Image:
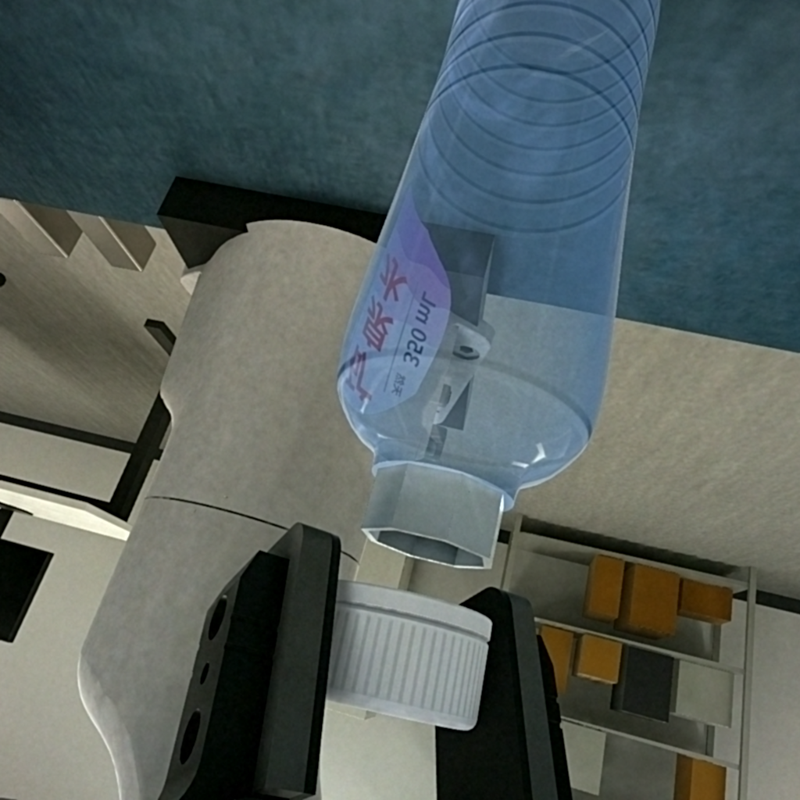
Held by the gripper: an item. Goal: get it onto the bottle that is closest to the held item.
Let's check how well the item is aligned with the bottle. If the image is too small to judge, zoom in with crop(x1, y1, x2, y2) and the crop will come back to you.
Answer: crop(240, 400, 600, 760)
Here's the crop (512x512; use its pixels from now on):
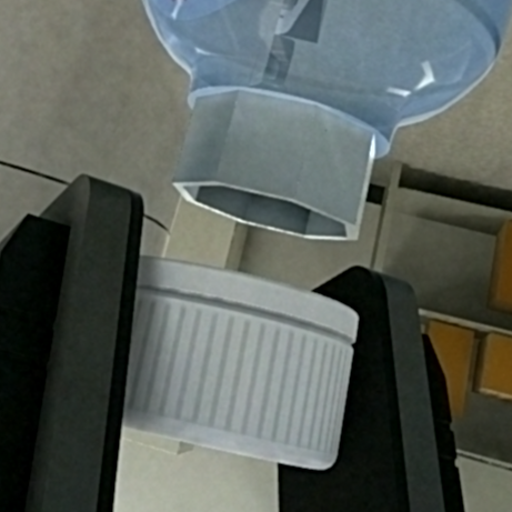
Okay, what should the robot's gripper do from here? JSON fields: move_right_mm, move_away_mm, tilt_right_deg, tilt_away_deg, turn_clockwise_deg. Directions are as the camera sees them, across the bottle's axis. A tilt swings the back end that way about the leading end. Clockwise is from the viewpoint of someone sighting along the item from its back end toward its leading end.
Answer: {"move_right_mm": 3.0, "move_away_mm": 13.3, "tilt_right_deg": -3, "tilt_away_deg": 2, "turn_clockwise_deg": 0}
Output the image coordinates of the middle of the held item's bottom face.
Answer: (223, 288)
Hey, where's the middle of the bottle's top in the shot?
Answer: (265, 212)
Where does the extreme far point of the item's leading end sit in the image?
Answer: (221, 303)
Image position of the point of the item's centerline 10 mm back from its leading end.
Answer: (206, 375)
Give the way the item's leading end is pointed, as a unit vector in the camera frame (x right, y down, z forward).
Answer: [0.20, -0.89, 0.41]
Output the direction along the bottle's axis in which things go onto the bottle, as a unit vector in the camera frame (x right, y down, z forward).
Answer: [0.25, -0.89, 0.38]
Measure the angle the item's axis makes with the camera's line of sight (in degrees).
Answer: 83
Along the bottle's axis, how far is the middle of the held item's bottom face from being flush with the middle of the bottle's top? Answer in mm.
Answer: 12.6 mm
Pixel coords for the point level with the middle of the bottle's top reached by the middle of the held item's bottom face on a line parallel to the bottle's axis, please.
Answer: (249, 188)
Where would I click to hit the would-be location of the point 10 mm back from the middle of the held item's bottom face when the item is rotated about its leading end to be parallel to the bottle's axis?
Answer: (202, 374)
